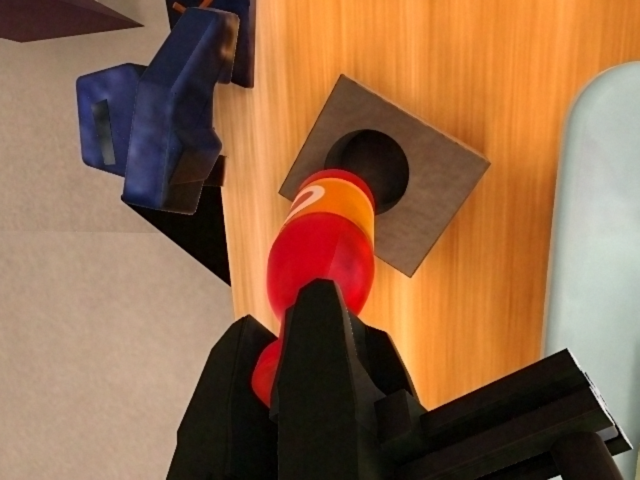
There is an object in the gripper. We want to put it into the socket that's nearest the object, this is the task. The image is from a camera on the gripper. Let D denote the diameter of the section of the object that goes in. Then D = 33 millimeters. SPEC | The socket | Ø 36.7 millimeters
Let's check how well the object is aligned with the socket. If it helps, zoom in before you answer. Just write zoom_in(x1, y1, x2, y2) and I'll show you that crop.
zoom_in(200, 120, 420, 340)
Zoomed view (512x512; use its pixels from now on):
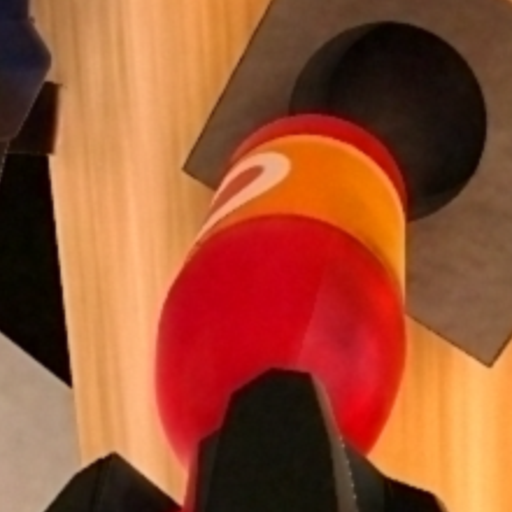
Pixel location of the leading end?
(313, 201)
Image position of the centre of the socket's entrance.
(384, 125)
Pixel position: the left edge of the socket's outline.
(287, 122)
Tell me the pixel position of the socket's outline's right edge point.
(486, 128)
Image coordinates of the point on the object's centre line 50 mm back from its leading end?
(284, 332)
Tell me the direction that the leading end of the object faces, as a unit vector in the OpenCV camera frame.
[0.11, -0.42, 0.90]
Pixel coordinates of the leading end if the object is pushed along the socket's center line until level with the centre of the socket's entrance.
(327, 191)
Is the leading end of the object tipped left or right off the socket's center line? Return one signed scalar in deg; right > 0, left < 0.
-10
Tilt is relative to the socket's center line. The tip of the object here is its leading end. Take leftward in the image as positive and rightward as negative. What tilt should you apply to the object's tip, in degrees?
-10°
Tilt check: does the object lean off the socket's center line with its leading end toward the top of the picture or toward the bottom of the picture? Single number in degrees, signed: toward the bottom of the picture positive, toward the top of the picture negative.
-11
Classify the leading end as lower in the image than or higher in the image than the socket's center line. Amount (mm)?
Lower, 12.7 mm
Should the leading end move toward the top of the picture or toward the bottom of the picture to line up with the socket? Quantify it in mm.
Up, 12.7 mm
